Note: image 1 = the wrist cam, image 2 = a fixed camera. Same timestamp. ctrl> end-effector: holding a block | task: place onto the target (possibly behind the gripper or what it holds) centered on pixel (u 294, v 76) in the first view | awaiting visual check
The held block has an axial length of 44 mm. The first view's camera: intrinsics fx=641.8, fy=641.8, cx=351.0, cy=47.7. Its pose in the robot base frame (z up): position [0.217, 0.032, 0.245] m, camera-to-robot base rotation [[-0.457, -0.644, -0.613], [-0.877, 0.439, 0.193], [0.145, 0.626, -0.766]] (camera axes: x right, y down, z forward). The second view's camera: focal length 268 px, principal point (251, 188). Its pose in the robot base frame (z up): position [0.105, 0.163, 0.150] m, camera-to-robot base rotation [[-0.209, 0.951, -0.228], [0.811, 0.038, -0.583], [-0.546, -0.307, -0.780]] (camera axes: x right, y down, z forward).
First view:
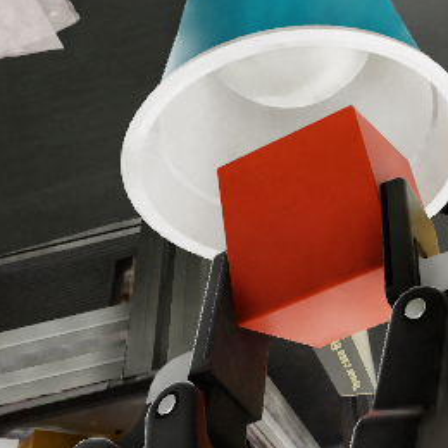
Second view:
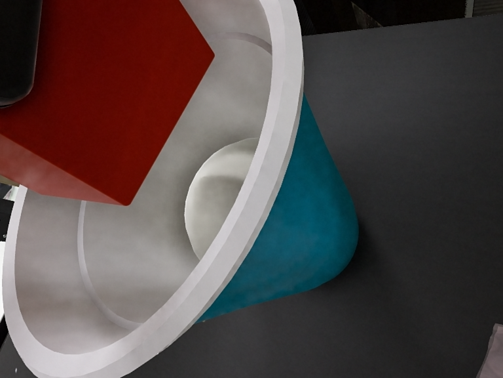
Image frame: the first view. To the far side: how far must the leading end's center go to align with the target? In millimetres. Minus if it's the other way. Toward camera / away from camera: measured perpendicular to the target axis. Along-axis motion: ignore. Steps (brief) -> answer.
The first view: leading end at (318, 163), target at (294, 76)
The second view: leading end at (125, 129), target at (212, 190)
Let g be the gap along the axis, d the offset away from the first view's camera, and s the offset to the right in the first view
s ≈ 4.1 mm
In the first view it looks 26.8 mm out along the axis: 0.66 g + 0.75 d - 0.01 s = 26.8
In the second view it looks -5.1 mm across the axis (down is positive): -0.99 d - 0.17 s = -5.1
Solving: g = 35.6 mm, d = 4.4 mm
So: -4.4
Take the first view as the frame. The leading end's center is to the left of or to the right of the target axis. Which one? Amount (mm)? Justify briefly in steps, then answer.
Leading end at (318, 163), target at (294, 76)
Gap along the axis ≈ 35.4 mm
Pushed straight on, it lands at (307, 84)
Its miss has a component of 12.1 px right
Scale that way ≈ 2.95 px/mm
Offset = 12.1 / 2.95 = 4.1 mm
So: right, 4.1 mm
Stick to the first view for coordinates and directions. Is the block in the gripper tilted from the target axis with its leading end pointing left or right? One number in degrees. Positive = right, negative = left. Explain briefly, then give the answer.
Leading end at (318, 163)
30 mm back along its center line: (340, 259)
If it were straight, that would be at (330, 249)
The difference has a component of 9.7 px right
At about 3.73 px/mm, that's 9.7 / 3.73 = 2.6 mm
Its rear end leans asin(2.6 / 30) = 5° that way, so its leading end points left
So: -5
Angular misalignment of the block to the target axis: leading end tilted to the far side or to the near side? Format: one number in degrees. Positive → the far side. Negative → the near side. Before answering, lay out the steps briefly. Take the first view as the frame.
If it were straight, the block would be seen about 49° from end-on
It's seen about 62° from end-on
Its rear end leans 62 - 49 = 13° to the far side, so its leading end points to the near side
So: -13
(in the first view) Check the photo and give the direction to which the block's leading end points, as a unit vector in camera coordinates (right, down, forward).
[-0.24, -0.76, 0.60]
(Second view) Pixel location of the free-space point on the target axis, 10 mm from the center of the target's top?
(192, 181)
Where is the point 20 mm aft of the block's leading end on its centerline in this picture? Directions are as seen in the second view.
(50, 66)
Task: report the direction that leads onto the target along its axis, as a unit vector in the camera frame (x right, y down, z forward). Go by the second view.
[0.55, 0.31, 0.78]
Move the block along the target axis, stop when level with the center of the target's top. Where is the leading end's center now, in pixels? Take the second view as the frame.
(212, 175)
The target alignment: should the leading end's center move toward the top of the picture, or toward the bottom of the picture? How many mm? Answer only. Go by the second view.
down, 5.0 mm
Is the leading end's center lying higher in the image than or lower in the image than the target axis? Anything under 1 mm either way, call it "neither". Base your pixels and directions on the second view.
higher
